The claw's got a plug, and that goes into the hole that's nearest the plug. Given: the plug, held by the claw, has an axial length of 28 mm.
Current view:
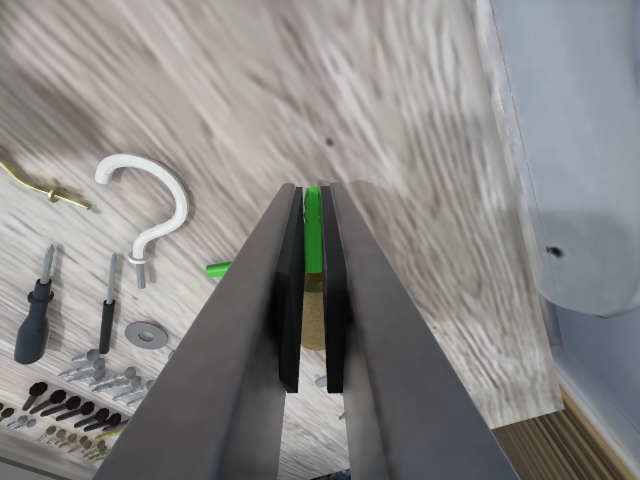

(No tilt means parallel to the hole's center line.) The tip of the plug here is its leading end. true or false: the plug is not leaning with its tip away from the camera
true

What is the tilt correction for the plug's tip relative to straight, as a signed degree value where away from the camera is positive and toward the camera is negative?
+23°

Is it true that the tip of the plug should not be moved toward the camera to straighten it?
Yes

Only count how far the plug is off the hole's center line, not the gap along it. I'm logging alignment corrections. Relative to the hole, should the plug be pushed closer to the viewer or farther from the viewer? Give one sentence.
It should be pushed farther from the viewer.

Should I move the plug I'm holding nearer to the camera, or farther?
I should move it farther.
